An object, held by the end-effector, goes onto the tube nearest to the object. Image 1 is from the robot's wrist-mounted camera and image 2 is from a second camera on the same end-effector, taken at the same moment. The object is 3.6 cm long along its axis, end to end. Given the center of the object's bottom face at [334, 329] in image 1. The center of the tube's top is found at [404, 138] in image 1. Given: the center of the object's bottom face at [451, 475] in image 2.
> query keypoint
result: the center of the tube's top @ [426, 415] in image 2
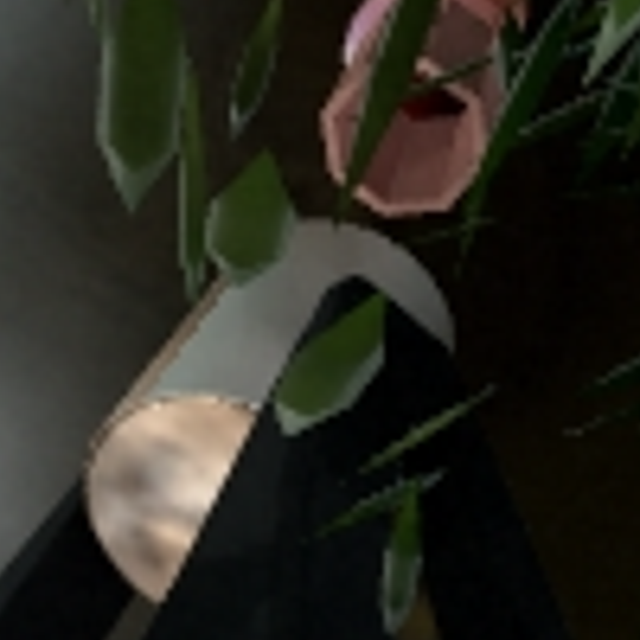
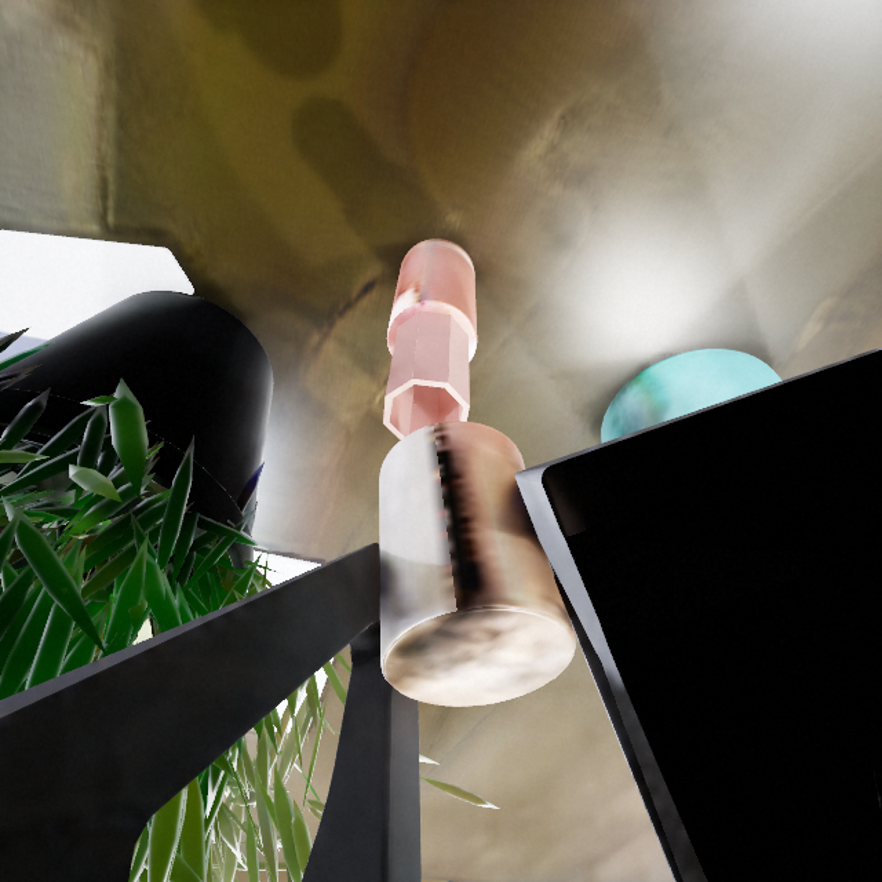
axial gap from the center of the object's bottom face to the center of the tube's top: 29.9 mm
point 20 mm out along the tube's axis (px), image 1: [382, 200]
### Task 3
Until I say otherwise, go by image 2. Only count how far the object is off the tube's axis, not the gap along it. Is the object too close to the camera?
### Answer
Yes.
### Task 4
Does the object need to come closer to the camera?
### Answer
No.
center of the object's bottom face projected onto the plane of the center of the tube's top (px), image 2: [453, 381]
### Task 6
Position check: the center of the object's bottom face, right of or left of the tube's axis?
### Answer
right
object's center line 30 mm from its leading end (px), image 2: [473, 624]
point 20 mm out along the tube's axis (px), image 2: [421, 475]
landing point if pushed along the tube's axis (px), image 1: [373, 220]
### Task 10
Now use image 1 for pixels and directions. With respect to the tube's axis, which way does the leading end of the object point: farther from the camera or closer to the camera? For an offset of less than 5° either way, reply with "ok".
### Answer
ok
